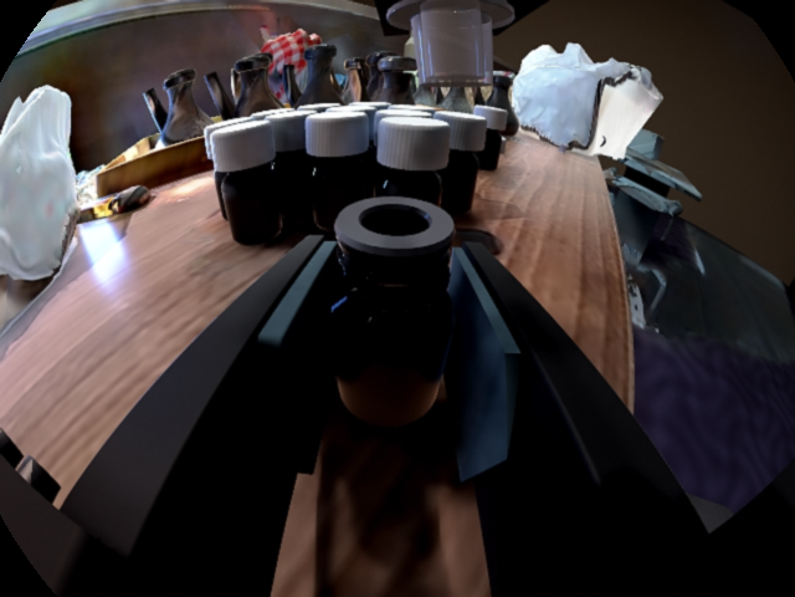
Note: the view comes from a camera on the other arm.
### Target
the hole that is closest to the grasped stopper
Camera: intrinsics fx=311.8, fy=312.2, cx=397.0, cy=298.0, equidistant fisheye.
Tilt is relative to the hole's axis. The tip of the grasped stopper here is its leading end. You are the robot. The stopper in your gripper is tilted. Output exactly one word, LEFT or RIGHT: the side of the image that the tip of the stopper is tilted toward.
RIGHT
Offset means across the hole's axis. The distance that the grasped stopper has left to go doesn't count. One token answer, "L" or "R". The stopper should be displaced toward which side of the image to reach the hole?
L
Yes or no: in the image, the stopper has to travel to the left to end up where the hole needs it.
Yes
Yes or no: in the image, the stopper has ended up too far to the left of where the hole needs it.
No
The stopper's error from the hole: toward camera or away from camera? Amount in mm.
Away from camera, 1.2 mm.
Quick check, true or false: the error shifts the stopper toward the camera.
False
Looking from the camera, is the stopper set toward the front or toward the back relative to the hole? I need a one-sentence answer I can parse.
It is set toward the back.
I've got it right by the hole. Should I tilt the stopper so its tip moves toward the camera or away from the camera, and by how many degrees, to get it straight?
Tip away from the camera, 6°
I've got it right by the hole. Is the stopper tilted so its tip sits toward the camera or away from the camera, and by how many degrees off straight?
Tip toward the camera, 6°
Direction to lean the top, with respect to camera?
Toward the camera.
